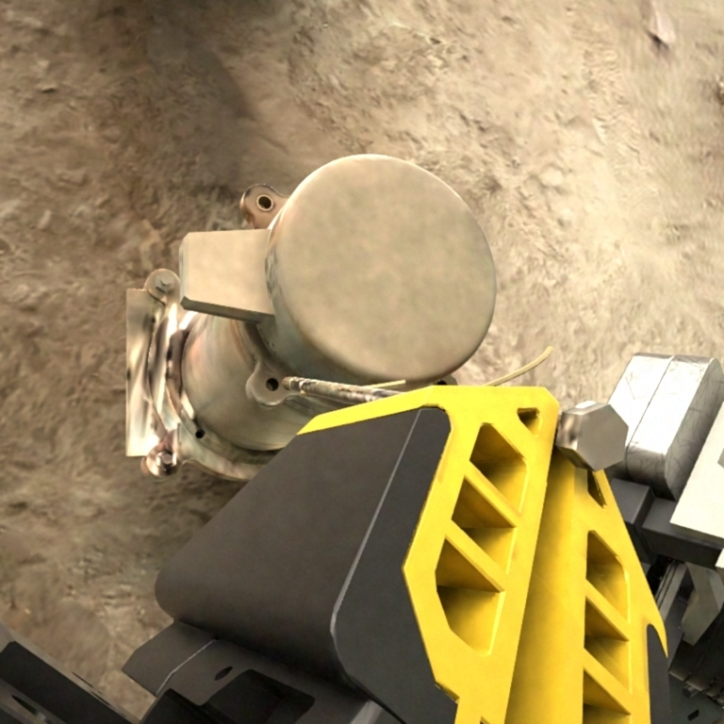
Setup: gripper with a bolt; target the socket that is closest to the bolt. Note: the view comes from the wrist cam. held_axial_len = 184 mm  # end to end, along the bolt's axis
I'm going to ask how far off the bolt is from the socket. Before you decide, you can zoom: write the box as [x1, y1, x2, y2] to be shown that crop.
[240, 340, 340, 440]
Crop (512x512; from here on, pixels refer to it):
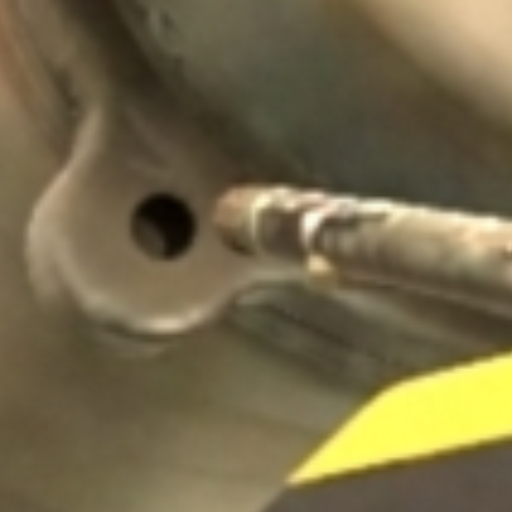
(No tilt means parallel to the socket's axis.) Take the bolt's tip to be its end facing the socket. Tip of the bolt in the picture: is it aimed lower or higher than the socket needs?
higher
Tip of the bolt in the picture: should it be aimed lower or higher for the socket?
lower
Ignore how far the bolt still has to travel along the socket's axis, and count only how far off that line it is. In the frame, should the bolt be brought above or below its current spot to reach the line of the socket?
Above
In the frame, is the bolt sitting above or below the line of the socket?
Below
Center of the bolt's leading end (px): (245, 219)
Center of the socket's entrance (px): (163, 227)
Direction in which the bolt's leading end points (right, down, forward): [-0.36, -0.02, 0.93]
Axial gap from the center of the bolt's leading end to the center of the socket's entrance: 27.0 mm
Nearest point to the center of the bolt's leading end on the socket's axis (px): (256, 162)
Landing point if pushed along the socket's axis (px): (151, 280)
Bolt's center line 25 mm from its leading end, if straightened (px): (346, 154)
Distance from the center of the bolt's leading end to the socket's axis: 4.7 mm
